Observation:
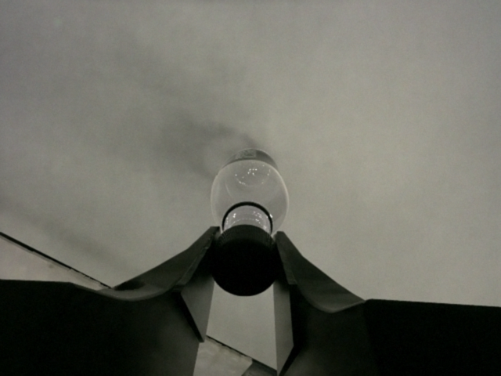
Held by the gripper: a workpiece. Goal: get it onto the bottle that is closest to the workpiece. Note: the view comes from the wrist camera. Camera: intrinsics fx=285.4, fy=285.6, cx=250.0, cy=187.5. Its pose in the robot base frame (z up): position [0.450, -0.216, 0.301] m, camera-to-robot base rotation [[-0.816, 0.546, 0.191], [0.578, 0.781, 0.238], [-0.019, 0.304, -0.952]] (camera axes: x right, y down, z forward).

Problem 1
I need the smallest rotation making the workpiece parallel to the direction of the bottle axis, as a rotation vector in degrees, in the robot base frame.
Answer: [1, -2, 0]

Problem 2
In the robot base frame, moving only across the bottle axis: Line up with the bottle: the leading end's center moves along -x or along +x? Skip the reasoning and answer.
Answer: +x

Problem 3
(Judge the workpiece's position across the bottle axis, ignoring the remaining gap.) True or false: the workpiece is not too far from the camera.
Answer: True

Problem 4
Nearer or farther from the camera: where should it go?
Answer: farther

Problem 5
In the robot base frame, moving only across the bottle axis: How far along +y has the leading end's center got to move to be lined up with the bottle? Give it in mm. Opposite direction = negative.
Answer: 3.0
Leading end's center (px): (245, 252)
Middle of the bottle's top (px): (246, 237)
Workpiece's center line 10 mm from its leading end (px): (244, 264)
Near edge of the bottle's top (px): (248, 216)
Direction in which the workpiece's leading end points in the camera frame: [0.03, -0.34, 0.94]
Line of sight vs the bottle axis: 28°
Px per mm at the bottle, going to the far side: 1.6
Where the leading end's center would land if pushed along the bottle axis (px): (247, 231)
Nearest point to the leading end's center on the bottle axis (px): (245, 259)
